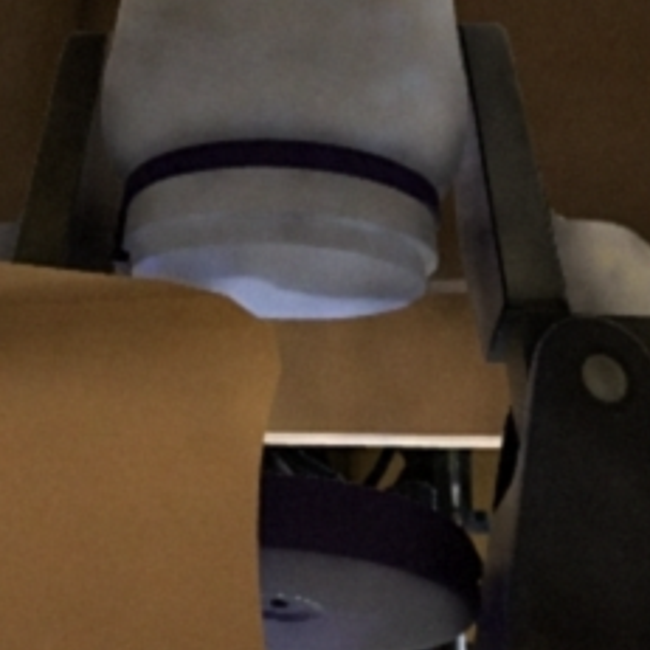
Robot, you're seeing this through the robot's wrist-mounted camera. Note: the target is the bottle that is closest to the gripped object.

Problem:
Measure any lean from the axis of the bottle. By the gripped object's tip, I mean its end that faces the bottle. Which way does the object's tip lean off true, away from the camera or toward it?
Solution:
Away
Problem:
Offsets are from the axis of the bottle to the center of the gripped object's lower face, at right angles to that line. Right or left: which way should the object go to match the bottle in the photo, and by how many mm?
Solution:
Left, 0.9 mm
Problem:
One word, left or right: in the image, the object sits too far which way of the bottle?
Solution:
right
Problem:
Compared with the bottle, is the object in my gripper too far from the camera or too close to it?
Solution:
It's too far from the camera.
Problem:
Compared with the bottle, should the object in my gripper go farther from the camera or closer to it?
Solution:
It should go closer to the camera.
